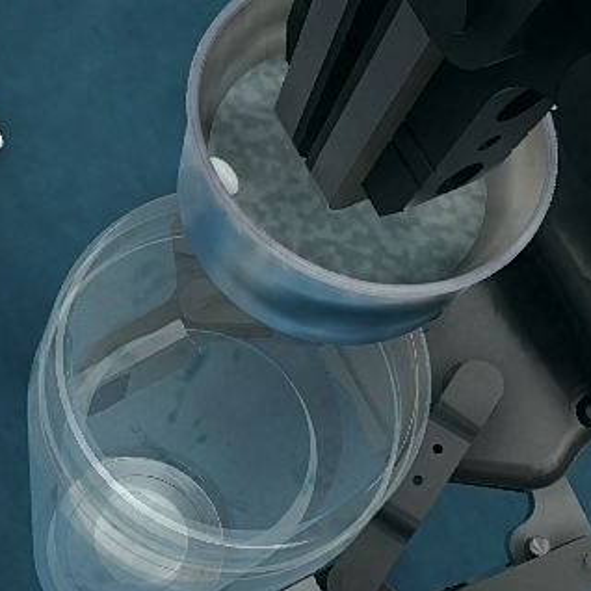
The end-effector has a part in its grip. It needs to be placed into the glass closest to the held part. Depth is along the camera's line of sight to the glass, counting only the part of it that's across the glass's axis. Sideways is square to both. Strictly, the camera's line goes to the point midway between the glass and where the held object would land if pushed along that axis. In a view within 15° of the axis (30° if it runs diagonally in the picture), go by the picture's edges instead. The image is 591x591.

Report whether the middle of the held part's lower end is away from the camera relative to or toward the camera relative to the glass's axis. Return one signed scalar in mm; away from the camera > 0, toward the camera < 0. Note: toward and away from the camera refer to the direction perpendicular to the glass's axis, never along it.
24.0
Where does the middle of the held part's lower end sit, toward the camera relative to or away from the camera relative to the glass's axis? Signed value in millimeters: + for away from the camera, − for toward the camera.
24.0
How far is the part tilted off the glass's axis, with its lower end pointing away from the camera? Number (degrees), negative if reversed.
0
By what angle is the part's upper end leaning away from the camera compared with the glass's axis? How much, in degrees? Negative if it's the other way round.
0
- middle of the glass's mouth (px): [246, 357]
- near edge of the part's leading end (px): [260, 322]
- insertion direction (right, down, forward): [-0.18, 0.32, 0.93]
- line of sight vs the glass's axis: 23 degrees
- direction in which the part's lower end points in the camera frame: [-0.18, 0.33, 0.93]
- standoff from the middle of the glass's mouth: 13.0 mm
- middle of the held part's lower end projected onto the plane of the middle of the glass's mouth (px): [308, 239]
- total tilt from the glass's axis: 0 degrees
